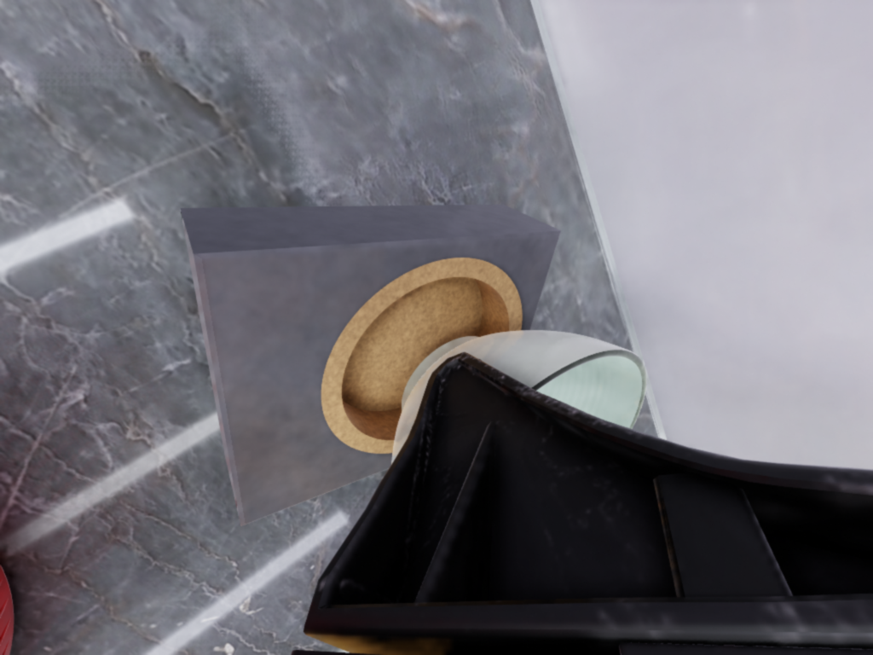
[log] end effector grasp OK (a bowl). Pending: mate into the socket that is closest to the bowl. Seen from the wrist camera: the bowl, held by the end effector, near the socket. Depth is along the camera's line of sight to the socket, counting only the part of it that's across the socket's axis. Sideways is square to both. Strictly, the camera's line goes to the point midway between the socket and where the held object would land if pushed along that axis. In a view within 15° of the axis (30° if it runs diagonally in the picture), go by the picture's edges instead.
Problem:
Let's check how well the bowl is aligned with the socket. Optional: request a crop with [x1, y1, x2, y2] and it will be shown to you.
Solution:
[280, 210, 580, 510]
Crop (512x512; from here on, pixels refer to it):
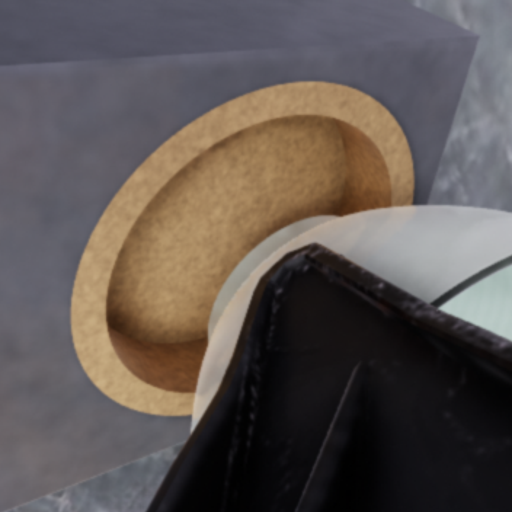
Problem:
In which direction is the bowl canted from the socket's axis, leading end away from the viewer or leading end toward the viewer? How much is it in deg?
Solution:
0.0 degrees
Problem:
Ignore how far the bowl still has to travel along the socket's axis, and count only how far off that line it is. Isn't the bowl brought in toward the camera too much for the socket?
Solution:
No
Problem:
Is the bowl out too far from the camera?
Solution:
Yes
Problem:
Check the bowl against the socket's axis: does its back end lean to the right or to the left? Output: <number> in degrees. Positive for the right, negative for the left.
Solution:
0.4
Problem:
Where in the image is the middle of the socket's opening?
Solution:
(263, 266)
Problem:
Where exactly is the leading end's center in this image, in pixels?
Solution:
(293, 299)
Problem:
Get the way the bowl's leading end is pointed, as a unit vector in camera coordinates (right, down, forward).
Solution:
[-0.53, -0.50, 0.69]
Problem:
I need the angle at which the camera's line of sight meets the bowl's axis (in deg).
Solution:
54.1 degrees
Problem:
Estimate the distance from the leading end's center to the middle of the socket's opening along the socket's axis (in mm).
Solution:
2.1 mm
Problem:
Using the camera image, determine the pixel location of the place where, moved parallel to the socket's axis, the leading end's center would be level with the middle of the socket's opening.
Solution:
(289, 294)
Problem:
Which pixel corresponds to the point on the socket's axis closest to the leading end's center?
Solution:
(267, 270)
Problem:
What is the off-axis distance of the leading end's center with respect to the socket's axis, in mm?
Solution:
16.8 mm
